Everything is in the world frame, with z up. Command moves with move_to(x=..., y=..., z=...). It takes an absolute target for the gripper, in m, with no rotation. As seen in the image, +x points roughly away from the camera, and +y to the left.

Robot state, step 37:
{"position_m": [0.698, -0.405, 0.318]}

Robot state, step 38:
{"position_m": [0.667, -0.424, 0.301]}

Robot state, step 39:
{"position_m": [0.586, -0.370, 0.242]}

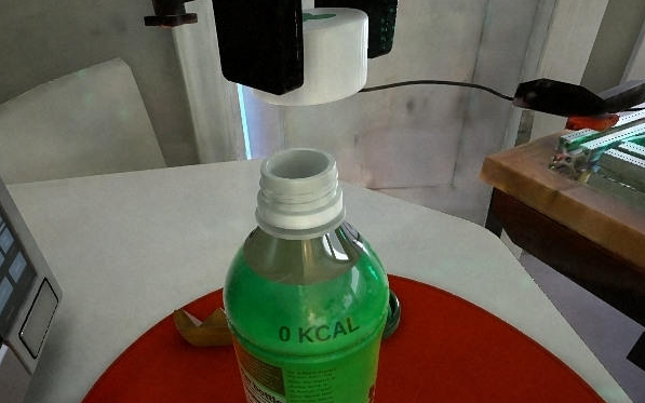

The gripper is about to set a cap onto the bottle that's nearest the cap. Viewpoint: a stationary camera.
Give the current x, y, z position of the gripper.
[0.586, -0.370, 0.242]
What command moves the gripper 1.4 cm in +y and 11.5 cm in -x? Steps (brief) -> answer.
Now at [0.586, -0.370, 0.242]
Move by [-0.115, 0.014, 0.000]
x: 0.586 - 0.115 = 0.471
y: -0.370 + 0.014 = -0.356
z: 0.242 + 0.000 = 0.242
Answer: move_to(x=0.471, y=-0.356, z=0.242)
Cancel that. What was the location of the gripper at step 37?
[0.698, -0.405, 0.318]
